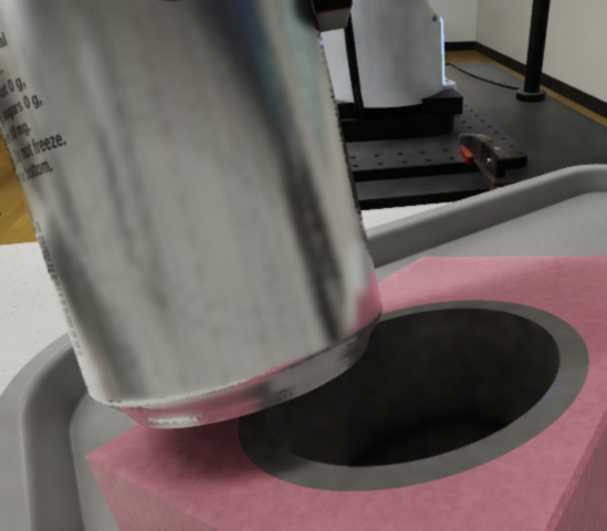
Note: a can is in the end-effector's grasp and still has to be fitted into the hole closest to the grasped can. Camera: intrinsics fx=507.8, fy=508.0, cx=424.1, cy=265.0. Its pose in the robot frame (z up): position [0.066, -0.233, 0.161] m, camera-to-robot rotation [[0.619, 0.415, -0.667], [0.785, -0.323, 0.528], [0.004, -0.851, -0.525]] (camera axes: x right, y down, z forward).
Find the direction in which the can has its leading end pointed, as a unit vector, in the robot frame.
[0.42, -0.07, -0.90]
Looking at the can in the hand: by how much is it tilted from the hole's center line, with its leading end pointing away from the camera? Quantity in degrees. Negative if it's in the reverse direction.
-7
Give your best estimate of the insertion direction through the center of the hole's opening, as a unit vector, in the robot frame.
[0.33, 0.00, -0.95]
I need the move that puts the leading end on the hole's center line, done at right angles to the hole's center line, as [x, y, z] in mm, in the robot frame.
[16.7, 26.2, 5.8]
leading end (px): (257, 371)
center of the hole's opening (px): (411, 367)
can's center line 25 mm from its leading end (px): (225, 255)
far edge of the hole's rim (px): (382, 321)
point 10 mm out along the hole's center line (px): (401, 324)
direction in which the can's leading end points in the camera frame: [0.21, 0.97, 0.16]
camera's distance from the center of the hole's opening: 11.0 cm
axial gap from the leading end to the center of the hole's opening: 6.3 mm
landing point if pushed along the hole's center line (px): (265, 397)
